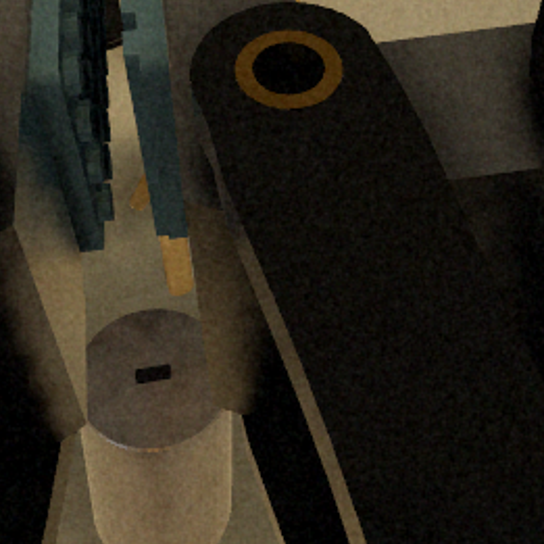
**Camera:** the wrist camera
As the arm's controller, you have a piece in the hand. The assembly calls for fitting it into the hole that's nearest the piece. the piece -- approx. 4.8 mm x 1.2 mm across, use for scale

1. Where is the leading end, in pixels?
[181, 292]

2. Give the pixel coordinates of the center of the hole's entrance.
[153, 373]

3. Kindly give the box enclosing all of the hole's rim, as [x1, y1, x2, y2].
[134, 363, 172, 384]

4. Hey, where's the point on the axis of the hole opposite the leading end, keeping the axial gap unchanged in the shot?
[150, 331]

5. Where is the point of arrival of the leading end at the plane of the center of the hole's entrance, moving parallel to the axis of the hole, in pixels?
[183, 335]

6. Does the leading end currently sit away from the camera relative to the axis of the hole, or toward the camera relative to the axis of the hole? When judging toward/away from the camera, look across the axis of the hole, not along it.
Away

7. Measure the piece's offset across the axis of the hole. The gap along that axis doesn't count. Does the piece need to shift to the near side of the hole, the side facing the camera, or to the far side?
near

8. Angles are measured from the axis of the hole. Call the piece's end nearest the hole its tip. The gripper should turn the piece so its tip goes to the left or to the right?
So the tip goes to the left.

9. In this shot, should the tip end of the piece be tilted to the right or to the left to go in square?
It should be tilted to the left.

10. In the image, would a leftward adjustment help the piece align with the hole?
Yes

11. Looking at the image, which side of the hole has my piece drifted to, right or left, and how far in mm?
Right, 6.1 mm

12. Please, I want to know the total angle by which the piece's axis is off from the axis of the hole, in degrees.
4 deg

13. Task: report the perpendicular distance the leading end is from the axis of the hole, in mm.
9.9 mm
